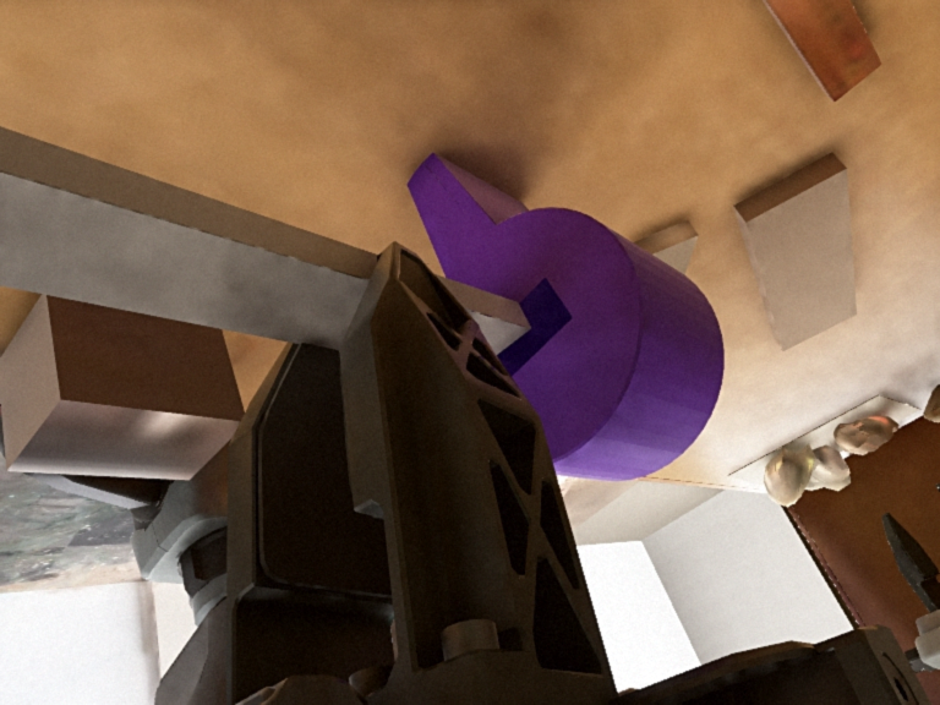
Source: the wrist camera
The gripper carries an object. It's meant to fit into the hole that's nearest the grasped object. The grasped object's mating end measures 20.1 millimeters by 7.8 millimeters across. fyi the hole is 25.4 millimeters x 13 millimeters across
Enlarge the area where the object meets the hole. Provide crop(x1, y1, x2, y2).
crop(180, 90, 640, 550)
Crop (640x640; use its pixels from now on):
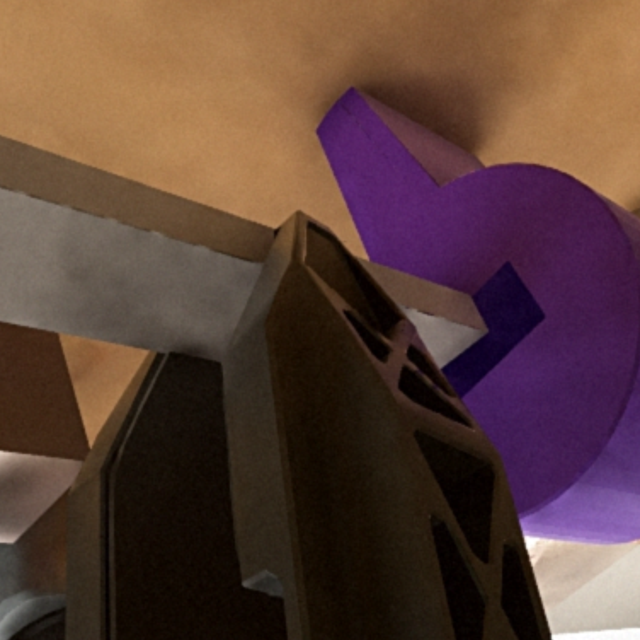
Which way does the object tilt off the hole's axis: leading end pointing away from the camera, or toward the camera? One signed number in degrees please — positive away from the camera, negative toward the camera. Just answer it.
4
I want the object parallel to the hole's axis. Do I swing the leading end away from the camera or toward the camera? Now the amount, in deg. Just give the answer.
toward, 4 degrees
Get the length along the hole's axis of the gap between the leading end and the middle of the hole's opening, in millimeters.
1.7 mm
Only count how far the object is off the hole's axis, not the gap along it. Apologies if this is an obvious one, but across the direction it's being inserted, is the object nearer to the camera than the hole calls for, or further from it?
further
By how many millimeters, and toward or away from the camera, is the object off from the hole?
5.9 mm away from the camera.
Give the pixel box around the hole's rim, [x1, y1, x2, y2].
[407, 259, 546, 420]
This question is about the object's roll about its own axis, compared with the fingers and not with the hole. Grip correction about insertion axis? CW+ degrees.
+2°
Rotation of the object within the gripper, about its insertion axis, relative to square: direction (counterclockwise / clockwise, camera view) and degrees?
counterclockwise, 2°
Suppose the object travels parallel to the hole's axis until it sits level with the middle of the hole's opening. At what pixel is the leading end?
(441, 350)
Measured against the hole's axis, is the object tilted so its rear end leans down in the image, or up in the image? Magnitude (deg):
down, 1 degree
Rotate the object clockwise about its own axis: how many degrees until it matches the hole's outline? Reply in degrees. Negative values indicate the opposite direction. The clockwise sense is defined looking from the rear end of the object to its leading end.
-6
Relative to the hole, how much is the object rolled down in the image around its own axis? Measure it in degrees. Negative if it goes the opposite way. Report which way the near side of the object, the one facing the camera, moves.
6
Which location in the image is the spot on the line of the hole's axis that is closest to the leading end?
(467, 338)
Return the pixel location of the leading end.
(435, 348)
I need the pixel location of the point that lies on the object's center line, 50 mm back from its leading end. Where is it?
(203, 283)
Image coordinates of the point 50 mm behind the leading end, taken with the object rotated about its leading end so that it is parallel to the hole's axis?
(190, 269)
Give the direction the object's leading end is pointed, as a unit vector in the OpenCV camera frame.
[0.61, 0.15, 0.77]
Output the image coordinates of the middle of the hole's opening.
(473, 340)
